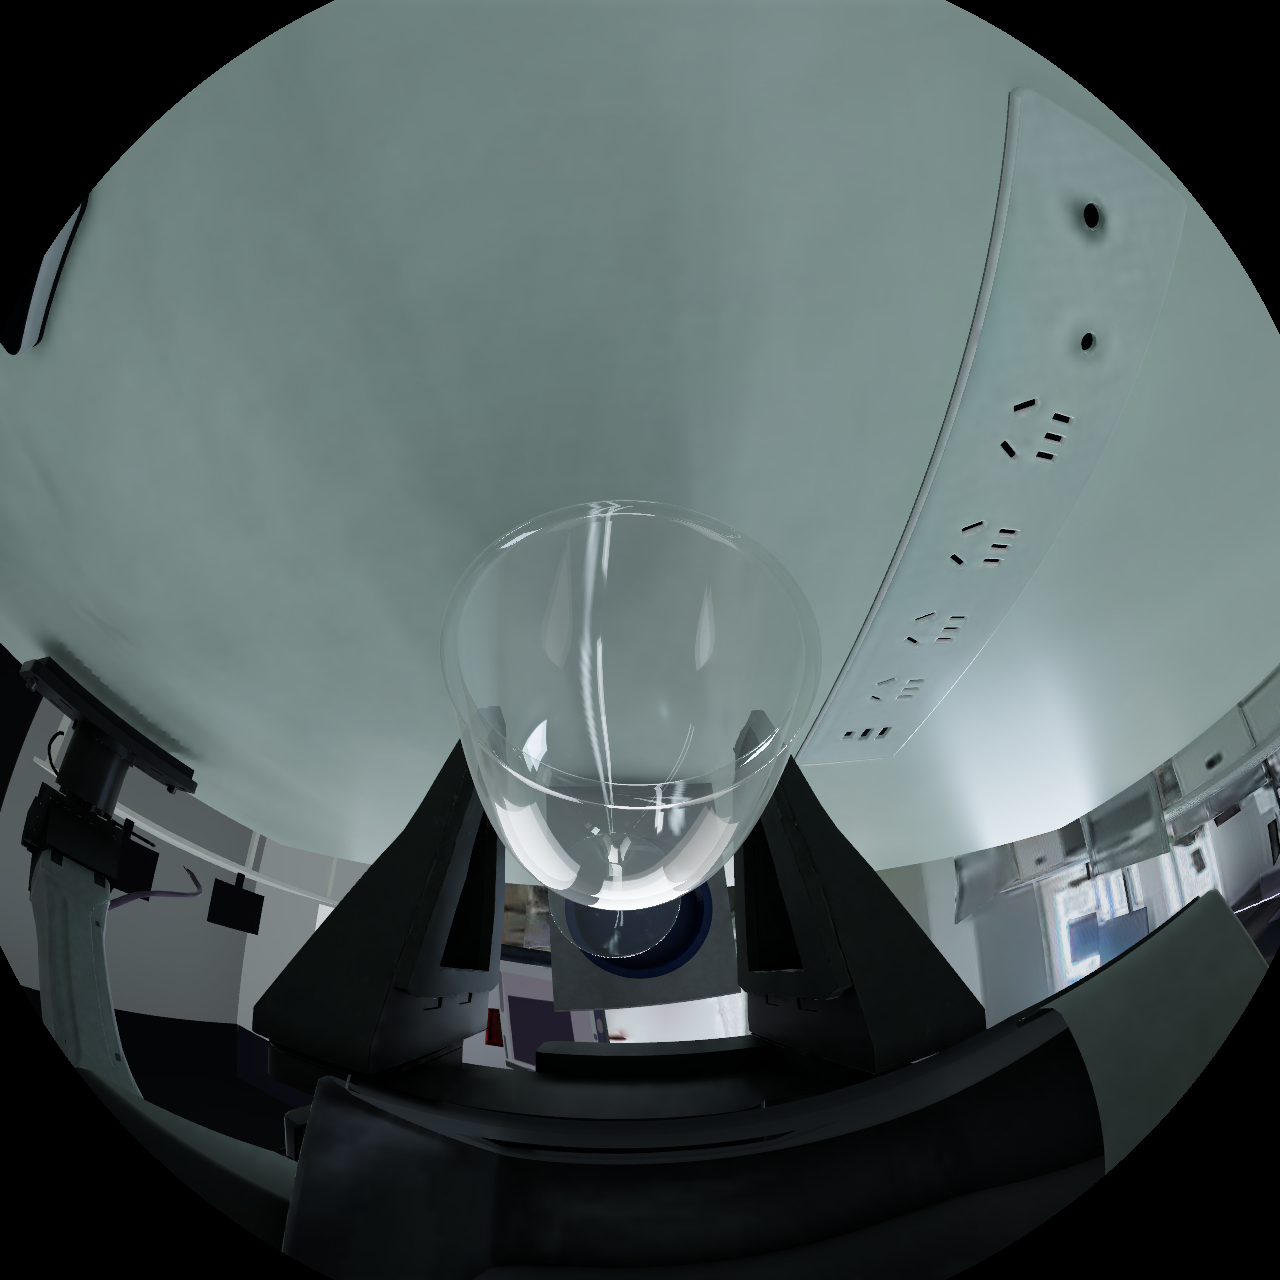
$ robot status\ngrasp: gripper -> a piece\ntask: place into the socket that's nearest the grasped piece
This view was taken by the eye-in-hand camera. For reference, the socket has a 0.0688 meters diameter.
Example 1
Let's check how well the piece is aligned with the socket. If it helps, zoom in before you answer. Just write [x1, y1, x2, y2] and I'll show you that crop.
[480, 600, 970, 1090]
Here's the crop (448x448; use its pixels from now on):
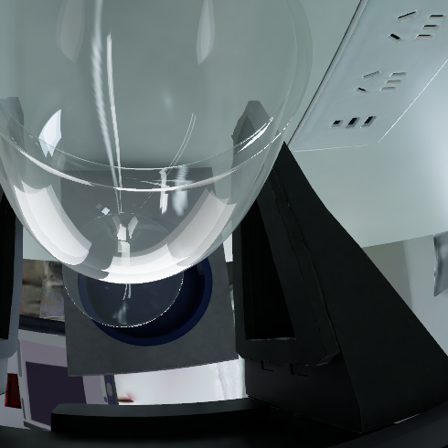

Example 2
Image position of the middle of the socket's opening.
[146, 280]

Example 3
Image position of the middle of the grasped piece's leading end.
[123, 269]

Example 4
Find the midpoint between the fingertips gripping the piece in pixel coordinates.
[129, 116]

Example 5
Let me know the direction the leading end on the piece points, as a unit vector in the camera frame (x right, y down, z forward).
[-0.06, 0.63, 0.78]

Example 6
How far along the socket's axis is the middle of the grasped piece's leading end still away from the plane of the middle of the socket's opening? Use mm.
Unclear when looking along the axis: roughly 0 to 20 mm. A side view would settle it.

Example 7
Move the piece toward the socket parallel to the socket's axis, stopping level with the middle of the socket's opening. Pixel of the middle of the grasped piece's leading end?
[122, 270]

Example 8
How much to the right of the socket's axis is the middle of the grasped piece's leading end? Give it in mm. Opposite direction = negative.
-13.9

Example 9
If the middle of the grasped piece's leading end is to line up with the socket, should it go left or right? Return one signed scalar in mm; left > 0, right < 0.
-13.9

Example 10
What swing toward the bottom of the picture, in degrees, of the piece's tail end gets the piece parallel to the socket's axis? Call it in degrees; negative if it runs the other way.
2

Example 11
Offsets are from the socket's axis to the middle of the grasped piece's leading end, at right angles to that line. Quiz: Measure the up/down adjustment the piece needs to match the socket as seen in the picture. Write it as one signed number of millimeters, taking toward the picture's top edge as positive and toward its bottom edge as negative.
-5.8 mm

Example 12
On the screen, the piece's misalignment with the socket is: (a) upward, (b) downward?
(a) upward

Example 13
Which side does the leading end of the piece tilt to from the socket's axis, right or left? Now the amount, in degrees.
right, 6°

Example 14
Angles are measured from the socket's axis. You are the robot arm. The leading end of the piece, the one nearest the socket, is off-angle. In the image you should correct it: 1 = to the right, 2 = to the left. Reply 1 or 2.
2

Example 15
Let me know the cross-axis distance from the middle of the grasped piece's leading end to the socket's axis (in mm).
15.1 mm
